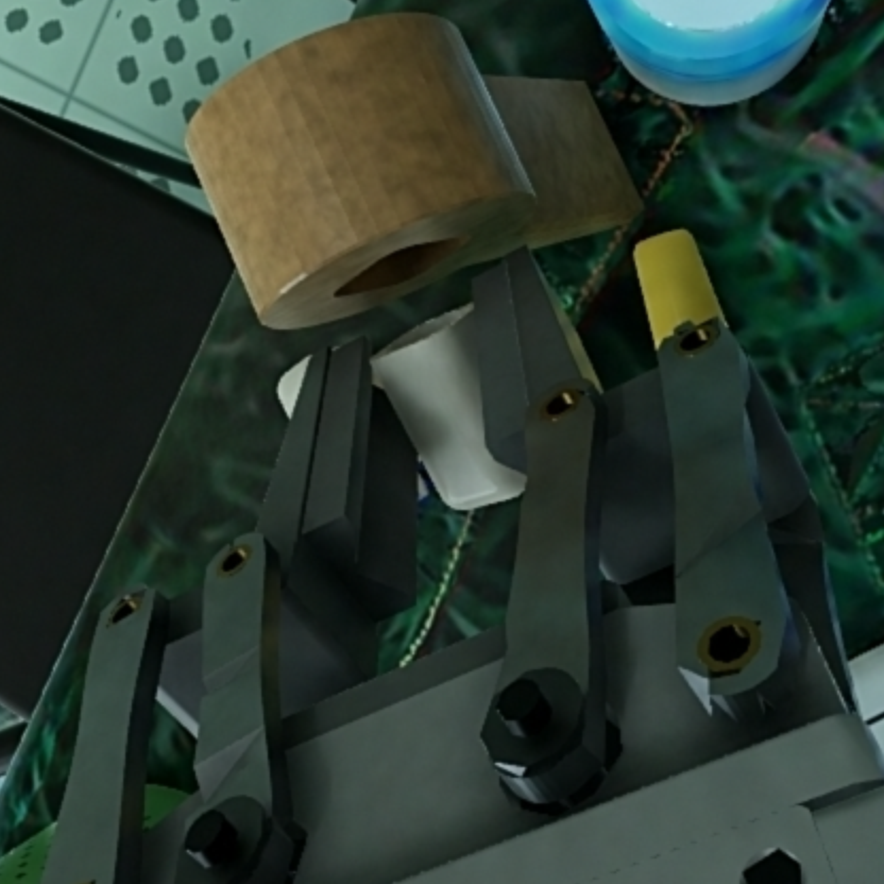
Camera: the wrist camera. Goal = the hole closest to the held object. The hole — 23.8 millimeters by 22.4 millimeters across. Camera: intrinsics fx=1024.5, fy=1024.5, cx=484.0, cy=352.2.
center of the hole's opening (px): (402, 266)
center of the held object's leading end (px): (426, 328)
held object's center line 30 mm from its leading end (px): (497, 463)
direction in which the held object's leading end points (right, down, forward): [-0.46, -0.88, -0.15]
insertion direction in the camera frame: [-0.41, -0.91, 0.10]
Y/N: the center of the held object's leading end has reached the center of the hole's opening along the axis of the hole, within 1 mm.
no
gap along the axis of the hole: 11.9 mm
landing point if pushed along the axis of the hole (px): (401, 272)
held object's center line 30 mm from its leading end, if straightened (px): (490, 472)
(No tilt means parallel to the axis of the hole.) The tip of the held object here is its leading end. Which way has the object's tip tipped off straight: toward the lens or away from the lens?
Toward the lens, by 15°.
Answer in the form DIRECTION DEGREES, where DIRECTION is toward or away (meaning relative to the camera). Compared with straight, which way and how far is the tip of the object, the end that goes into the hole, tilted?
toward 15
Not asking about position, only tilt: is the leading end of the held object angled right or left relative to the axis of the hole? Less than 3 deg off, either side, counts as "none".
left
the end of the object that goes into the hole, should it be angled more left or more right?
right
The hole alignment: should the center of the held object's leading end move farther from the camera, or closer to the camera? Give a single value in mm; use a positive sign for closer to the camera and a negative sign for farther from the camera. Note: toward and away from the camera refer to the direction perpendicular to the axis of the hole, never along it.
4.9
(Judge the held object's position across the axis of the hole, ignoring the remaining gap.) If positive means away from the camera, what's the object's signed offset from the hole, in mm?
+4.9 mm
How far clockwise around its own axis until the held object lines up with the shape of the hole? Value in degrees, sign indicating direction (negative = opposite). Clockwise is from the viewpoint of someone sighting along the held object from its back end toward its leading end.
-7
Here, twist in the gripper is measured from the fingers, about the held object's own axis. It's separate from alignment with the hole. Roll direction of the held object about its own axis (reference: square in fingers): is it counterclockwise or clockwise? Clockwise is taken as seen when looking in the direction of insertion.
counterclockwise
